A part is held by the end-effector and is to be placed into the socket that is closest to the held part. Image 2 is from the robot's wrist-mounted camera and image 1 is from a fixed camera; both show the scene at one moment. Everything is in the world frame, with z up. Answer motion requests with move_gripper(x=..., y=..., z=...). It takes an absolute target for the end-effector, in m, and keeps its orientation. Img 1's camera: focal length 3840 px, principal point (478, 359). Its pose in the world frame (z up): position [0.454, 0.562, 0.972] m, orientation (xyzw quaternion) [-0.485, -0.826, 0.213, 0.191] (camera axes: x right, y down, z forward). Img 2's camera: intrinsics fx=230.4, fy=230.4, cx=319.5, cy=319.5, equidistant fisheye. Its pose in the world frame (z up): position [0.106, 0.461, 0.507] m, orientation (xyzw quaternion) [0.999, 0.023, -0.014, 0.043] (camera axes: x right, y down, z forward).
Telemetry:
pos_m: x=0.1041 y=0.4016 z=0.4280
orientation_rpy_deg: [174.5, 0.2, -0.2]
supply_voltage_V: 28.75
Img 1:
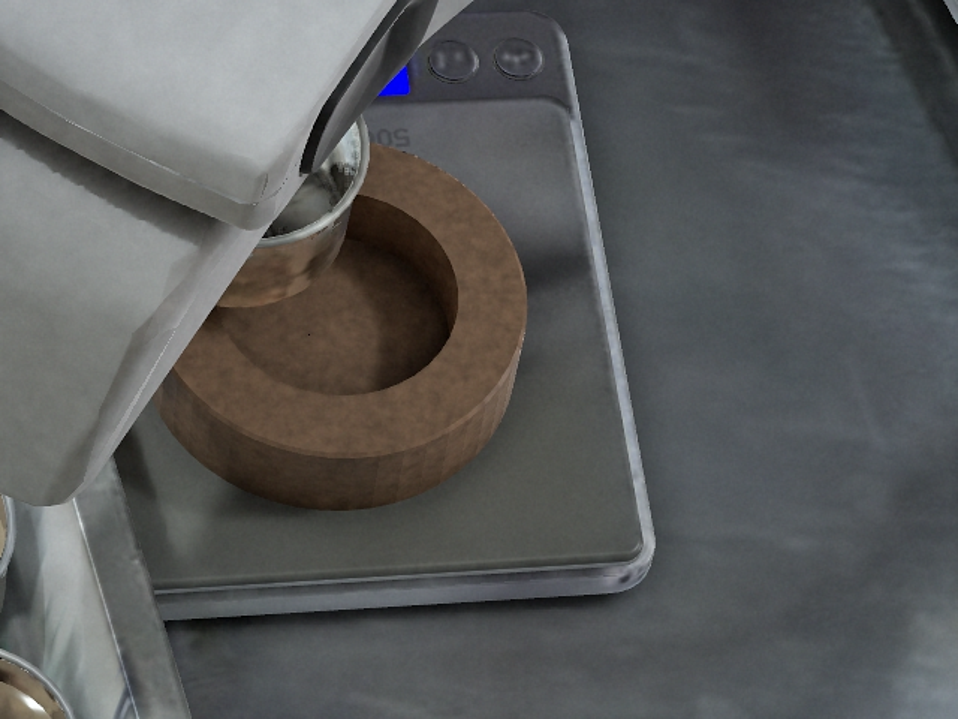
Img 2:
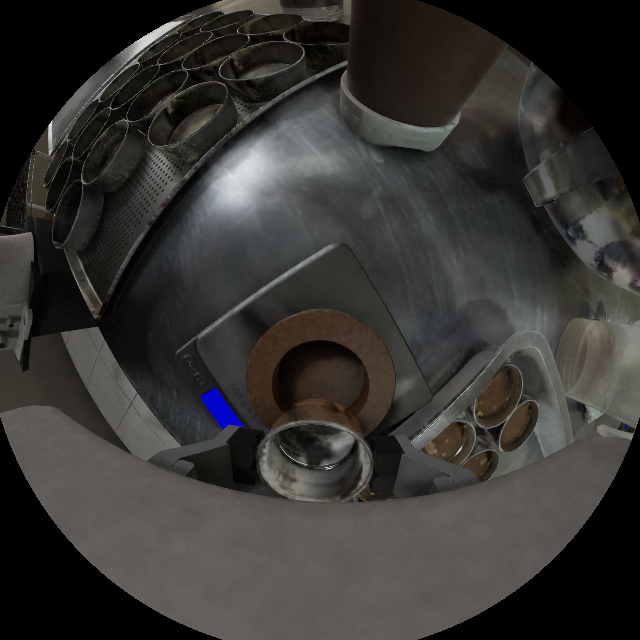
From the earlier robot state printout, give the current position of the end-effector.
x=0.1041 y=0.4016 z=0.4280
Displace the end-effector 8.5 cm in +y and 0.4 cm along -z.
move_gripper(x=0.1041, y=0.4866, z=0.4240)
